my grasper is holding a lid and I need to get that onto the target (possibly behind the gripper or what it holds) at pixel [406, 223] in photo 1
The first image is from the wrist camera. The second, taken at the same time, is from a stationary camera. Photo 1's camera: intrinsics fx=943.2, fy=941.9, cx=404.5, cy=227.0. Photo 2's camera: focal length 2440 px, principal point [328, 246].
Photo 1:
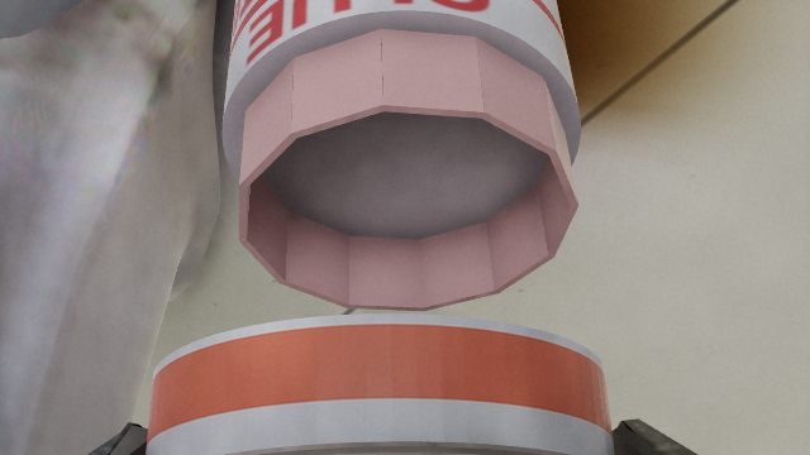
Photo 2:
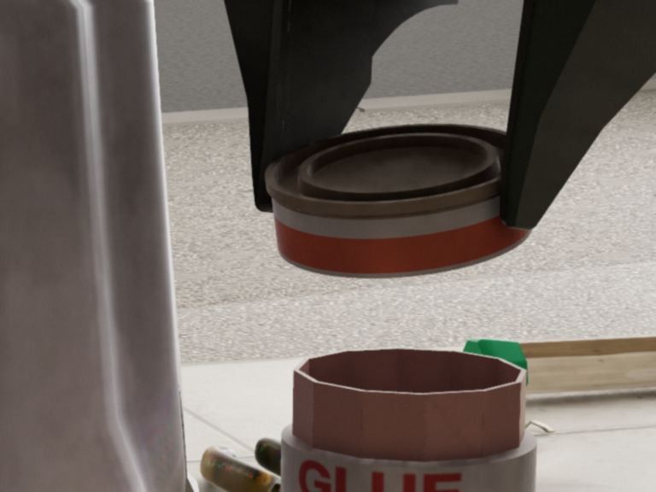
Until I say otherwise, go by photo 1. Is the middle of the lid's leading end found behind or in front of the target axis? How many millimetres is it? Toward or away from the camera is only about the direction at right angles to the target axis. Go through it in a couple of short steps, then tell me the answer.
Photo 1: leading end at [381, 387], target at [406, 223]
Photo 2: leading end at [404, 234], target at [410, 369]
Let g be the gap along the axis, d the offset away from photo 1's camera, and s the offset to the right in photo 1
s ≈ -5.3 mm
In photo 1 it looks 25.0 mm out along the axis: 0.8 g + 0.6 d + 0.01 s = 25.0
In photo 2 it looks 35.4 mm out along the axis: 0.98 g - 0.17 d - 0.1 s = 35.4
Solving: g = 34.8 mm, d = -4.6 mm
Answer: In front, 4.6 mm
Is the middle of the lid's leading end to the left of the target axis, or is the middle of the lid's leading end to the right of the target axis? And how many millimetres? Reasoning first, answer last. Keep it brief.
Leading end at [381, 387], target at [406, 223]
Gap along the axis ≈ 34.8 mm
Pushed straight on, it lands at [376, 209]
Its miss has a component of 29.7 px to the left
Scale that way ≈ 5.62 px/mm
Offset = 29.7 / 5.62 = 5.3 mm
Answer: Left, 5.3 mm
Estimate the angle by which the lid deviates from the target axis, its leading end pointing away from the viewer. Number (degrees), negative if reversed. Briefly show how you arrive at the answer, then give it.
If it were straight, the lid would be seen about 63° from end-on
It's seen about 75° from end-on
Its back end leans 75 - 63 = 12° away from the viewer, so its leading end points toward the viewer
Answer: -12
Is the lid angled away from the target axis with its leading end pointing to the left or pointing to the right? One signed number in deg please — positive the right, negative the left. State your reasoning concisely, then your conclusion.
Leading end at [381, 387]
10 mm back along its center line: [382, 453]
If it were straight, that would be at [383, 448]
The difference has a component of 1.2 px to the left
At about 6.74 px/mm, that's 1.2 / 6.74 = 0.2 mm
Its back end leans asin(0.2 / 10) = 1° that way, so its leading end points to the right
Answer: 1
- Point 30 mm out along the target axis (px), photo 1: [414, 372]
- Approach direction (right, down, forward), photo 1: [-0.04, -0.80, 0.60]
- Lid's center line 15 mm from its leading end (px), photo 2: [399, 180]
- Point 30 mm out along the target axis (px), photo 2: [413, 256]
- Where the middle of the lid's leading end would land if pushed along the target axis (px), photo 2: [401, 364]
